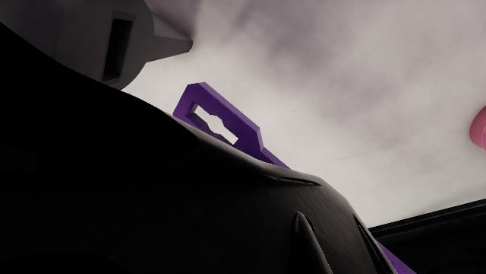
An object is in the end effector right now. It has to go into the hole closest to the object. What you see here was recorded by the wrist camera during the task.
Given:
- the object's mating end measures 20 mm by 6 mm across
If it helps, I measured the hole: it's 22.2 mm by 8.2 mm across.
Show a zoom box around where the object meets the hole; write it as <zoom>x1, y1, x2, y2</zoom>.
<zoom>50, 0, 270, 220</zoom>
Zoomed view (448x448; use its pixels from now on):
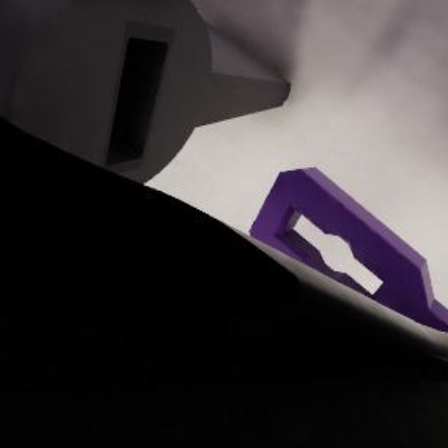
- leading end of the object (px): (272, 201)
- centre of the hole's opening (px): (136, 106)
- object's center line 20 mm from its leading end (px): (352, 267)
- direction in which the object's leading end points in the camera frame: [-0.77, -0.64, -0.01]
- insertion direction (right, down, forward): [-0.82, -0.55, -0.16]
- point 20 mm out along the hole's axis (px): (241, 176)
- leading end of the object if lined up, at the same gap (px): (269, 195)
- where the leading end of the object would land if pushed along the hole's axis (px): (147, 117)
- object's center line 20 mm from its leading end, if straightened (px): (359, 258)
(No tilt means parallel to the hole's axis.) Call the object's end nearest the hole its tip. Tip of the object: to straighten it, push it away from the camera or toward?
Toward
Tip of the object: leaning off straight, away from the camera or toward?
Away
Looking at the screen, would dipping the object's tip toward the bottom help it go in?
Yes
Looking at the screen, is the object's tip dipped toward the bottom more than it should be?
No
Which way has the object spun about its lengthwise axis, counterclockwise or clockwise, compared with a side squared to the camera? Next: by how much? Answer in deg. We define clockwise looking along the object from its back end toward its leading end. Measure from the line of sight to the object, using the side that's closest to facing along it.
29 degrees counterclockwise
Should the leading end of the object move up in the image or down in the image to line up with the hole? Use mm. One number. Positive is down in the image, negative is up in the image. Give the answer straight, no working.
-1
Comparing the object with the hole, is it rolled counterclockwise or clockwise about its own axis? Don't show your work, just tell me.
clockwise
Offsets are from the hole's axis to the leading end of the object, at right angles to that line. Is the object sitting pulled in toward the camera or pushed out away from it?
Pushed out away from the camera, 4 mm.
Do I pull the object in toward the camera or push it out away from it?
Pull it in toward the camera, 4 mm.
